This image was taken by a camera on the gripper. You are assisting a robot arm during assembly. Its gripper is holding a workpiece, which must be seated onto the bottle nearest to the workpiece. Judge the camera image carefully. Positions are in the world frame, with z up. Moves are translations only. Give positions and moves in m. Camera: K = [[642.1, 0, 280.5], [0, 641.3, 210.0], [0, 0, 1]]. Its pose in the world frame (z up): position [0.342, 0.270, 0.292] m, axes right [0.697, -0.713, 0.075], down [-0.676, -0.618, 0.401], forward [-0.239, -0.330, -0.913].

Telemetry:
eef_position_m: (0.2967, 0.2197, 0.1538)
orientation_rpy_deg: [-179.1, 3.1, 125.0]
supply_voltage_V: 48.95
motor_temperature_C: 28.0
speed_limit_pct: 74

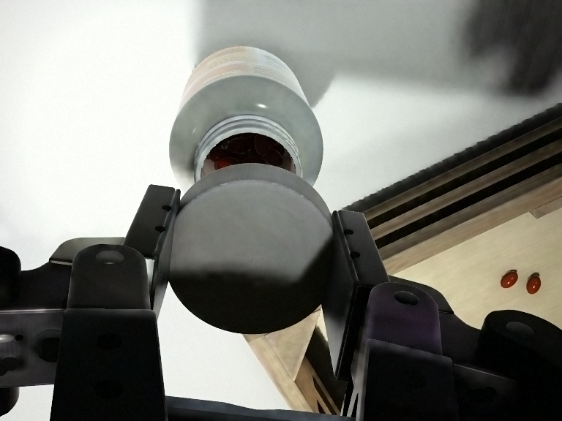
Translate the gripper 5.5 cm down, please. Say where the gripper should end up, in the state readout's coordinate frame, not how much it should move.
(0.2967, 0.2197, 0.0988)
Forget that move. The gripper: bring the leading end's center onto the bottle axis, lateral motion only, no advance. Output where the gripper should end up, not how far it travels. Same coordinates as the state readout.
(0.2933, 0.2154, 0.1538)
